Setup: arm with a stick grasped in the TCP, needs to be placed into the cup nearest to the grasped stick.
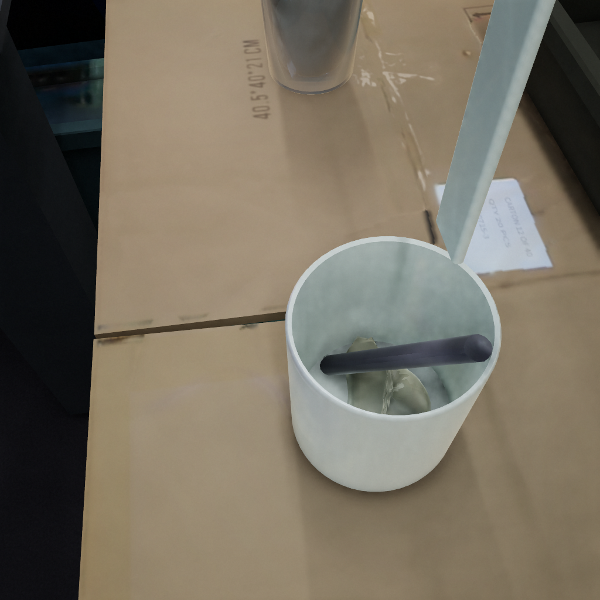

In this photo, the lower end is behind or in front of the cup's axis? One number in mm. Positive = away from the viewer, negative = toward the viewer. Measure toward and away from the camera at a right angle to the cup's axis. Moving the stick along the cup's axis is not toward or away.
6.8
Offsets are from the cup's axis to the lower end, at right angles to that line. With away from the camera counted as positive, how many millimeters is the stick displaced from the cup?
6.8 mm
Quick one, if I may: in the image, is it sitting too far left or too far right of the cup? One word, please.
right
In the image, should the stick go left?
Yes
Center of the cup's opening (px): [392, 319]
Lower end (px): [449, 241]
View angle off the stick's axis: 39°
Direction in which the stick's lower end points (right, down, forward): [0.02, 0.54, 0.84]
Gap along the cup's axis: 44.2 mm
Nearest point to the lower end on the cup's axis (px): [407, 247]
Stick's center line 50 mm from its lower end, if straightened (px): [485, 120]
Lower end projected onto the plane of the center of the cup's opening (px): [427, 312]
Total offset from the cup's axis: 14.1 mm
